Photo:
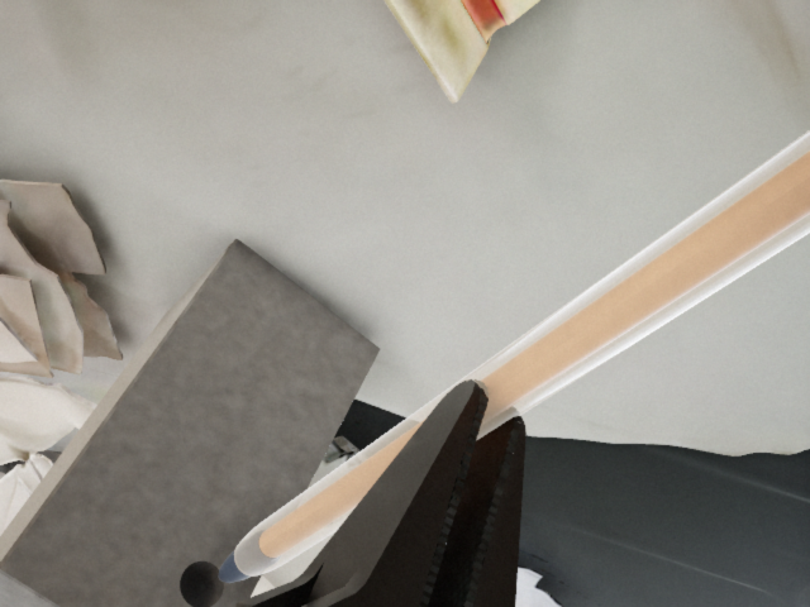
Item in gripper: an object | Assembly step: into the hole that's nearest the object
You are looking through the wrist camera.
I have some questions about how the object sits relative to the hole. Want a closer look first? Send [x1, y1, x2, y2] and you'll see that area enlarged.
[170, 437, 340, 607]
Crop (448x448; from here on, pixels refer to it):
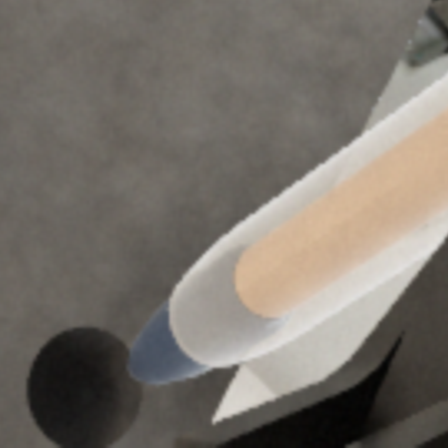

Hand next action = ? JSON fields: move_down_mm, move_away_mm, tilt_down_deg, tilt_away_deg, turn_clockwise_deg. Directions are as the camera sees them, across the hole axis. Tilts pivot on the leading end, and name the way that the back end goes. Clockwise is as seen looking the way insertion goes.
{"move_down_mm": -0.1, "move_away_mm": 0.3, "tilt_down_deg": 6, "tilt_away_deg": -6, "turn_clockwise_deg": 0}
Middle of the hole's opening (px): (85, 388)
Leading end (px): (138, 368)
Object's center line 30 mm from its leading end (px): (357, 220)
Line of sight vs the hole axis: 22.7 deg
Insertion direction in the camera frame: [-0.54, 0.38, 0.75]
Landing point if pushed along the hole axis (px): (82, 391)
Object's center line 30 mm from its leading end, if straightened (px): (337, 287)
